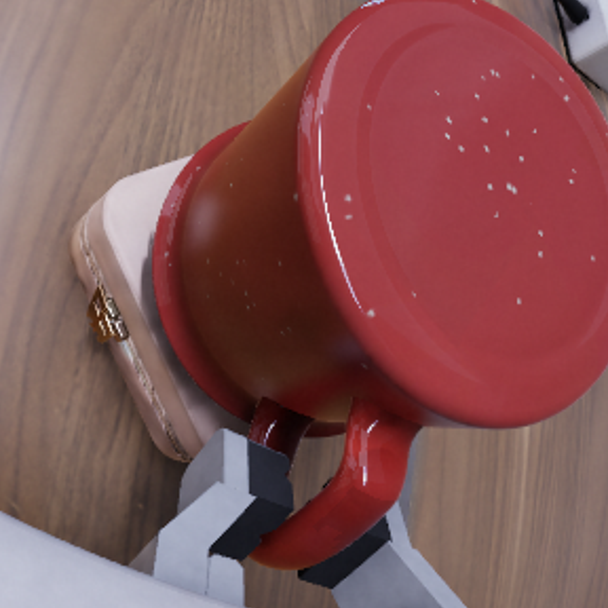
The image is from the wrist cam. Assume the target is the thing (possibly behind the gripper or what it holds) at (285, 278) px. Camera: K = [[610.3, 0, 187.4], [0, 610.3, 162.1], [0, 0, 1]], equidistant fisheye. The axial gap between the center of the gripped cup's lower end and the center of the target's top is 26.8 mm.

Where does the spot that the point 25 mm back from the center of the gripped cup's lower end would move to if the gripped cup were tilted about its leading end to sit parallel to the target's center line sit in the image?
[372, 250]

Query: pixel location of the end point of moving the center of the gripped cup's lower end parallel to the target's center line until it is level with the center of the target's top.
[264, 287]

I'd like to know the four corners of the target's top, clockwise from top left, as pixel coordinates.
[112, 197], [319, 124], [418, 337], [236, 467]

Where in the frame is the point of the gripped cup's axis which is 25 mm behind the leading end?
[358, 252]

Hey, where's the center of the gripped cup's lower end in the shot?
[313, 270]

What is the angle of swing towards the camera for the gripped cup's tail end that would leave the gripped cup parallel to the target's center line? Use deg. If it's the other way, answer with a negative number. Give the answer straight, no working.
-9.8

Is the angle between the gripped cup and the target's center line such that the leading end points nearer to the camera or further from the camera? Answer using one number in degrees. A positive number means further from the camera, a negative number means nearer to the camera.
+9.8

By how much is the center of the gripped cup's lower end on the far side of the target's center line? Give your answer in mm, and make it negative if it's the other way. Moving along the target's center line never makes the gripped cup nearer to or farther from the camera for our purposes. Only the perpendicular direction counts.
-9.0

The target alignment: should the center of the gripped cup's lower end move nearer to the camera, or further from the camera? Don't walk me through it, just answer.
further

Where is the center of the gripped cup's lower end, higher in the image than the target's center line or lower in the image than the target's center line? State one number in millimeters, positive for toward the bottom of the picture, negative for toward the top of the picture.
+0.5

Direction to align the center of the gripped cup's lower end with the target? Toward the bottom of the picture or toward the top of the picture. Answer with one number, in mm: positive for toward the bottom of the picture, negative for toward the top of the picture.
-0.5

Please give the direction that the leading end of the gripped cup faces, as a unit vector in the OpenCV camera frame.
[-0.26, 0.33, 0.91]
